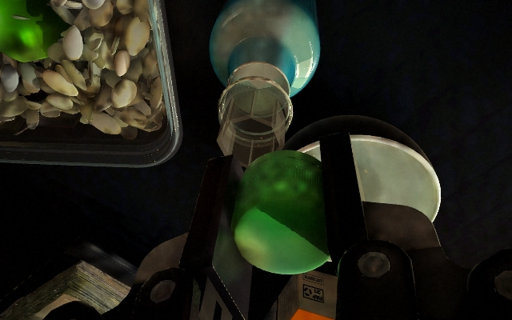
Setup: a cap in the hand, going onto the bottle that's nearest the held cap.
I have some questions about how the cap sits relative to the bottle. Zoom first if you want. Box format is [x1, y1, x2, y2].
[160, 80, 390, 310]
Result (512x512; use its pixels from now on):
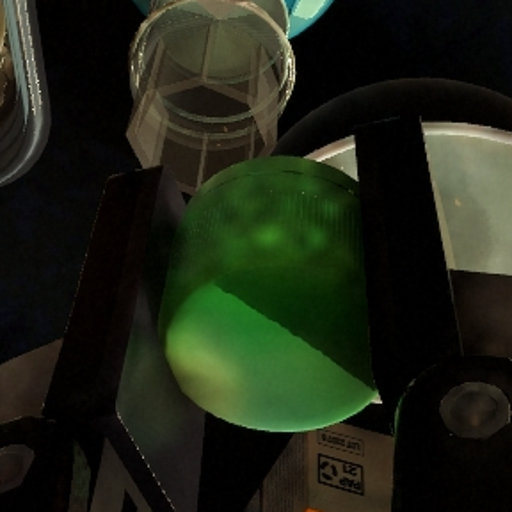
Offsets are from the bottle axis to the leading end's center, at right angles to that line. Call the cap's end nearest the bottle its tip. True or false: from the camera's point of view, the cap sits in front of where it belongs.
True
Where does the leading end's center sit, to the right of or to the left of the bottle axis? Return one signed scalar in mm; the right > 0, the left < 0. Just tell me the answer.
11.7
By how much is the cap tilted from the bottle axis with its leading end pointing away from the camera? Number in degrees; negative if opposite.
4.7
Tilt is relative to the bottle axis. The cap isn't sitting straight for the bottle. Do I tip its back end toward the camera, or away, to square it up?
Away
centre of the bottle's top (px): [200, 139]
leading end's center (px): [283, 243]
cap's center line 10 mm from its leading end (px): [279, 298]
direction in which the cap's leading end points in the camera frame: [0.10, -0.55, 0.83]
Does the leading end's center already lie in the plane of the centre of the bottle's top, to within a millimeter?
no
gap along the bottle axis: 20.7 mm
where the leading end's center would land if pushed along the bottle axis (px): [286, 141]
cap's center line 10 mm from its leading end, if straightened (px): [281, 304]
